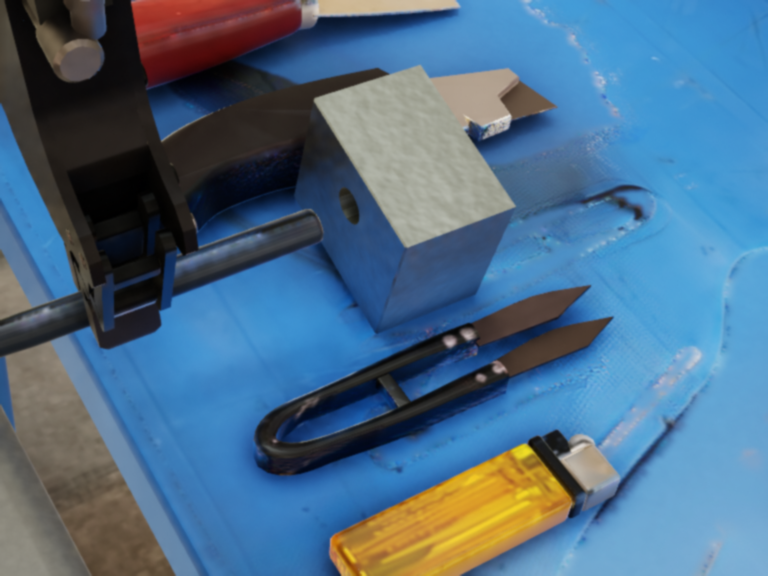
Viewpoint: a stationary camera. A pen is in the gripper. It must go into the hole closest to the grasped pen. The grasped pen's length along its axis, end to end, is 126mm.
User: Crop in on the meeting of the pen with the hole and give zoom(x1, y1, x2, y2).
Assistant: zoom(190, 80, 420, 310)
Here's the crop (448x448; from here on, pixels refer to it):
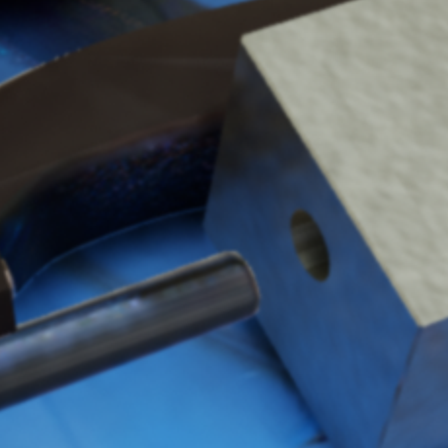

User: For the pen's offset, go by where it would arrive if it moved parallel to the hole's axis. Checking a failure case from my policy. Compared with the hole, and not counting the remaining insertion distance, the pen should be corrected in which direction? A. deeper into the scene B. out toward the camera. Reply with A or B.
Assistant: A

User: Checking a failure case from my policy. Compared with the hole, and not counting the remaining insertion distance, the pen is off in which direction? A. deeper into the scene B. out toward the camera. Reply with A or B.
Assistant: B

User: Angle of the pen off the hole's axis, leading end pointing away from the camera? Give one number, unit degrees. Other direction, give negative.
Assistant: -7

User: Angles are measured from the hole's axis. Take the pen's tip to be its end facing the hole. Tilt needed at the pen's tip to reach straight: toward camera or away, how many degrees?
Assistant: Away, 7°

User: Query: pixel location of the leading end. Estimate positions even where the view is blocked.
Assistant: (250, 281)

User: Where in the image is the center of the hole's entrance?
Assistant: (310, 246)

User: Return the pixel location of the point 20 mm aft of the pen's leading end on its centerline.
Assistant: (126, 326)

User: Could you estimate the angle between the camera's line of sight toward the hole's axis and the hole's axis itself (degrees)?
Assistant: 68

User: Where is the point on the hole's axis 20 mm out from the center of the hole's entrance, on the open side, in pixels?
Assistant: (194, 287)

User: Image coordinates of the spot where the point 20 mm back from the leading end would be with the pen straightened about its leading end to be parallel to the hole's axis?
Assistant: (130, 324)

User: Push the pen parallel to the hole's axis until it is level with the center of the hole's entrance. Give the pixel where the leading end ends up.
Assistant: (332, 252)

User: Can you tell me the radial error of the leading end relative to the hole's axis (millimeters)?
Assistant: 7.8
